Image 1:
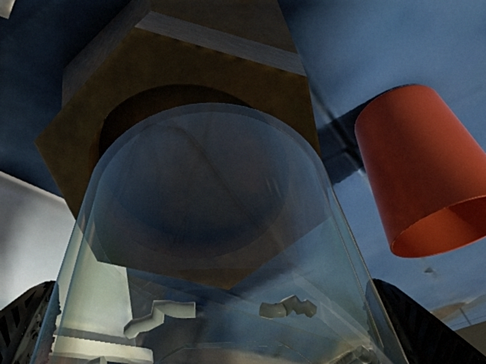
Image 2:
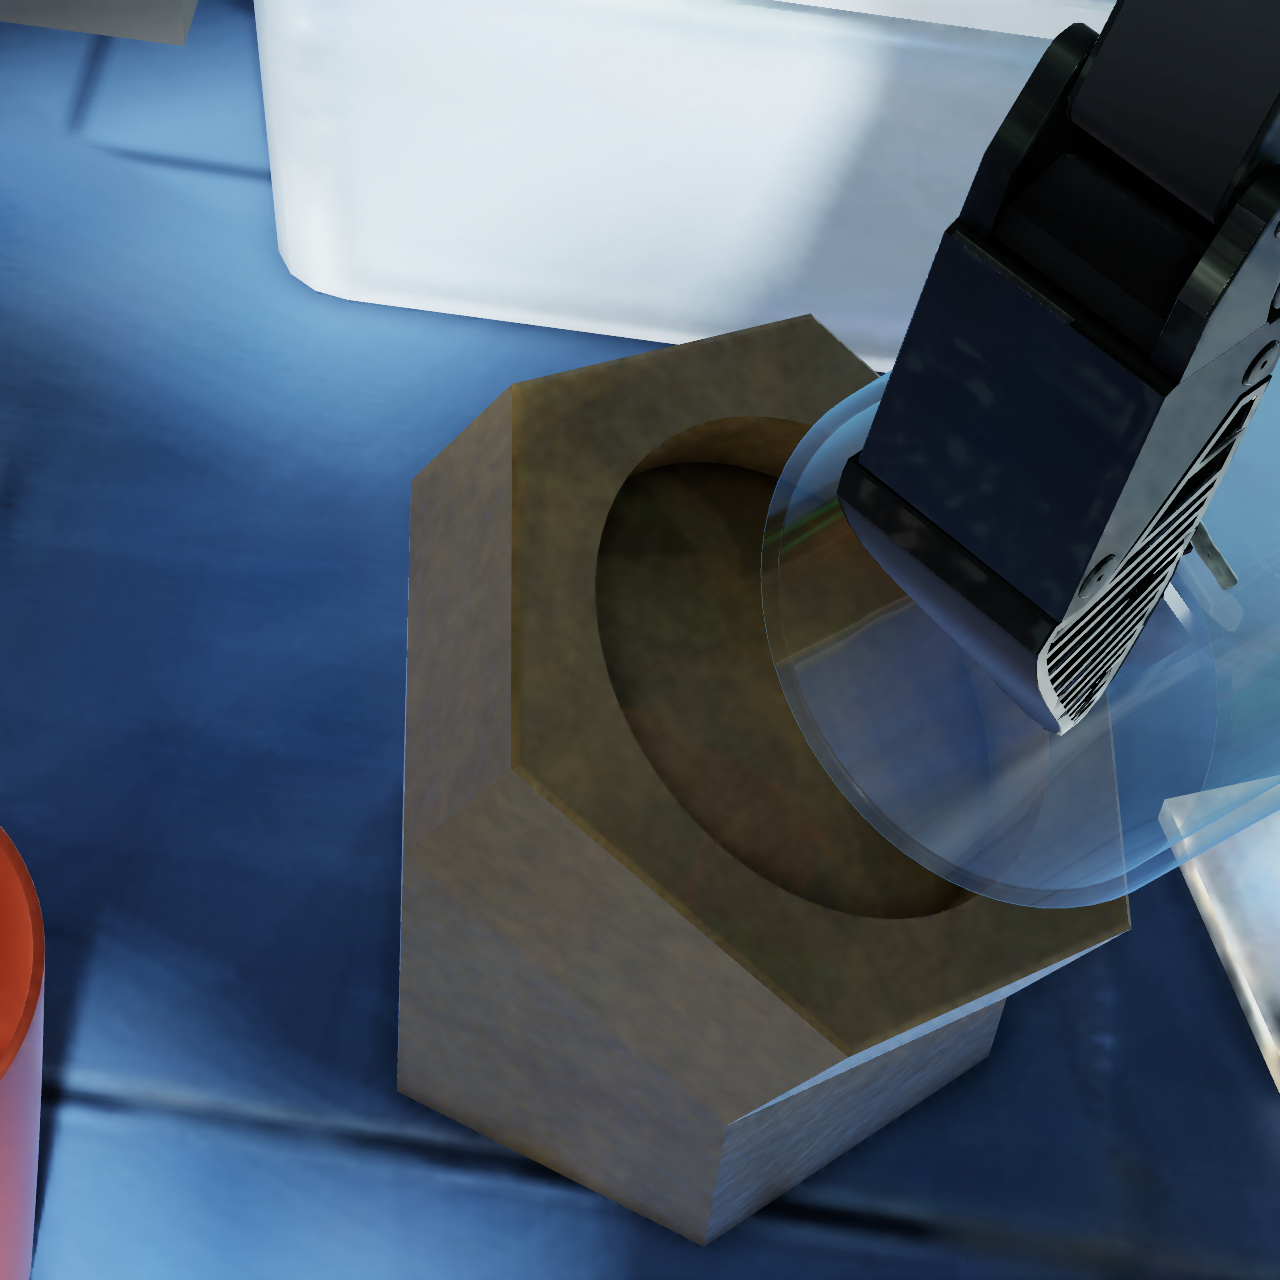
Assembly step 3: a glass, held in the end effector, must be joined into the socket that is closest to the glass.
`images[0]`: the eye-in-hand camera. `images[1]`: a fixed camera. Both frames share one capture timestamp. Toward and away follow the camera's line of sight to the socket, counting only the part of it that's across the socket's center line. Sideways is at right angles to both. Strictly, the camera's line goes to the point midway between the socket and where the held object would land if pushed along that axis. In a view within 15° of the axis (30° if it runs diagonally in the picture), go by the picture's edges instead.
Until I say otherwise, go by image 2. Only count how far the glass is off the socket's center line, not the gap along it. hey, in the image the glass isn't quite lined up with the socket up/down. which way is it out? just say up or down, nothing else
down
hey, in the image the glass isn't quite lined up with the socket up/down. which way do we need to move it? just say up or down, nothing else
up
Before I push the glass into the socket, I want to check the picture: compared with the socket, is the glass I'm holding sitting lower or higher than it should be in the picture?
lower
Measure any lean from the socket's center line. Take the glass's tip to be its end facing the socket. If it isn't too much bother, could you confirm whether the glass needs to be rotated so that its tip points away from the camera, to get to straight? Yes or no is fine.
No
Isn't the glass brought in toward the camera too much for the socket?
Yes
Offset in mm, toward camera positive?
11.1 mm
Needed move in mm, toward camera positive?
-11.1 mm
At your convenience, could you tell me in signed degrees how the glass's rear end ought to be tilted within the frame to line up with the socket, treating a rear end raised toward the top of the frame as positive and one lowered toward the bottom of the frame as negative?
+2.2°
